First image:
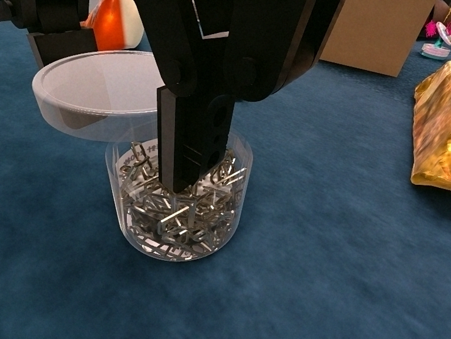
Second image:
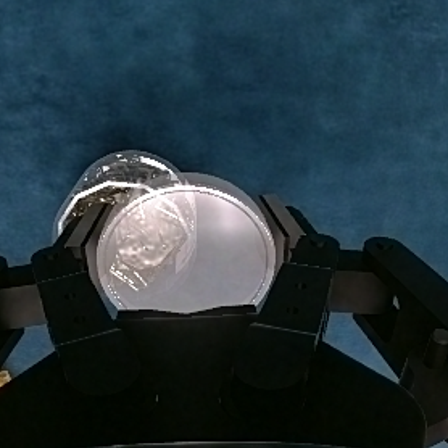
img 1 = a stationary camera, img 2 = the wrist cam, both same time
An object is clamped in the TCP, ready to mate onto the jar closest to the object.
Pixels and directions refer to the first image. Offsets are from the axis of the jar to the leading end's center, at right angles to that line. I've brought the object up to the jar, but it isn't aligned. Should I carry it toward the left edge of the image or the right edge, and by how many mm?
The right edge, 18.0 mm
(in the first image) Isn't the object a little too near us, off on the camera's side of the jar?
No
